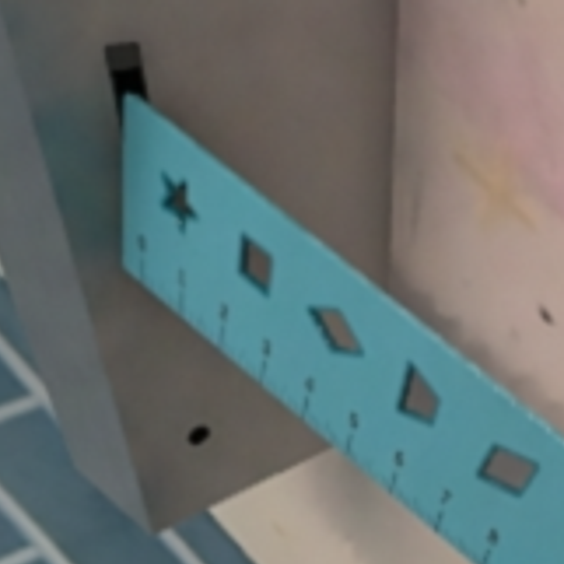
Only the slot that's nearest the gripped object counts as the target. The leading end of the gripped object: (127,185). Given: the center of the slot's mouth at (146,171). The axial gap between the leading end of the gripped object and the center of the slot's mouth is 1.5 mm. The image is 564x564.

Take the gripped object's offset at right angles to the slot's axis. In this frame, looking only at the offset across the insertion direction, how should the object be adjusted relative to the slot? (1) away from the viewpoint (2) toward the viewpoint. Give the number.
1
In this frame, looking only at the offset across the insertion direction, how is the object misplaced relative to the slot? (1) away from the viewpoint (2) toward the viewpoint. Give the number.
2
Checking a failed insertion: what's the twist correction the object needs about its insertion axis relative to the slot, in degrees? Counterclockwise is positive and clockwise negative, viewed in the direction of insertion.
12°
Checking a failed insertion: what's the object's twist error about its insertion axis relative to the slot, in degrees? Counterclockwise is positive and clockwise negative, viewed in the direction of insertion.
-12°
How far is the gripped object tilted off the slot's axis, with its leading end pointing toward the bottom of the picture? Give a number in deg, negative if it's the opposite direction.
-1
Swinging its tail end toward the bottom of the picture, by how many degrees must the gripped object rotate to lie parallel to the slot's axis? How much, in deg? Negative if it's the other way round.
-1
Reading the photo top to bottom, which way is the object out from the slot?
Toward the bottom
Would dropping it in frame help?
No
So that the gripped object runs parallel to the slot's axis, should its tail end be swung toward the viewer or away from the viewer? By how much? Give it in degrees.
toward, 1 degree
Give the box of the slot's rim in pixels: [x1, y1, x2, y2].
[111, 67, 175, 261]
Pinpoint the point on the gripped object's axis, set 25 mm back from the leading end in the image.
(232,271)
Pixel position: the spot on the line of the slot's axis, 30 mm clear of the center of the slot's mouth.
(270,269)
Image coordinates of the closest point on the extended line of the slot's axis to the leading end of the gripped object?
(152,176)
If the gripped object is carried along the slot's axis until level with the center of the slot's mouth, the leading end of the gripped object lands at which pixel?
(121,180)
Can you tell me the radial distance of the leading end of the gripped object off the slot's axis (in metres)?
0.0042 m
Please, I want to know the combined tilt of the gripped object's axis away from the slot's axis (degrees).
1 degree
